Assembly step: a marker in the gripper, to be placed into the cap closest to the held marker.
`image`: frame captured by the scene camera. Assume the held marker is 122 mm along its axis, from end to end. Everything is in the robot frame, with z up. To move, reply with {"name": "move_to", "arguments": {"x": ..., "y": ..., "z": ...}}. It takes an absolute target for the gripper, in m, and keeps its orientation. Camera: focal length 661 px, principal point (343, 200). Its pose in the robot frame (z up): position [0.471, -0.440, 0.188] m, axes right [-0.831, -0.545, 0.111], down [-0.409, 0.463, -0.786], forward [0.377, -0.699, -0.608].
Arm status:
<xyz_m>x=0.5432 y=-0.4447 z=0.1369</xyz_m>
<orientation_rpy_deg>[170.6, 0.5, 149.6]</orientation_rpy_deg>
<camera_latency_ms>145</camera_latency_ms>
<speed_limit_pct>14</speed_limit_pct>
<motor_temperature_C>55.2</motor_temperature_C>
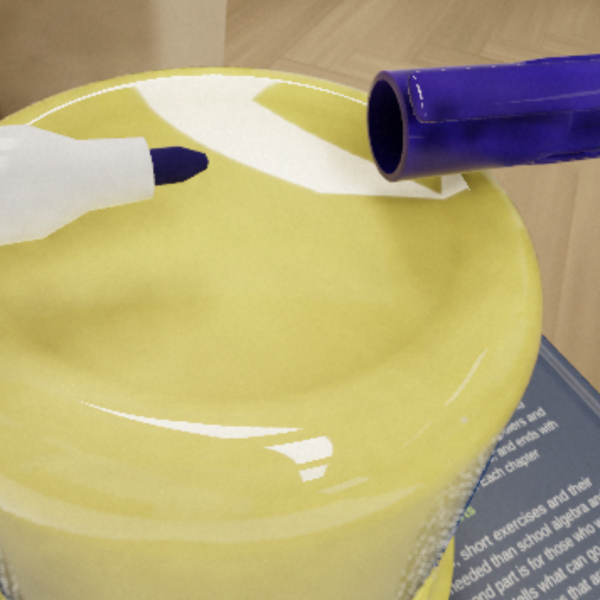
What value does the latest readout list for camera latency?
145 ms
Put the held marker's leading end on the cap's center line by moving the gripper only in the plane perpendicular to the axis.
{"name": "move_to", "arguments": {"x": 0.5476, "y": -0.4483, "z": 0.1355}}
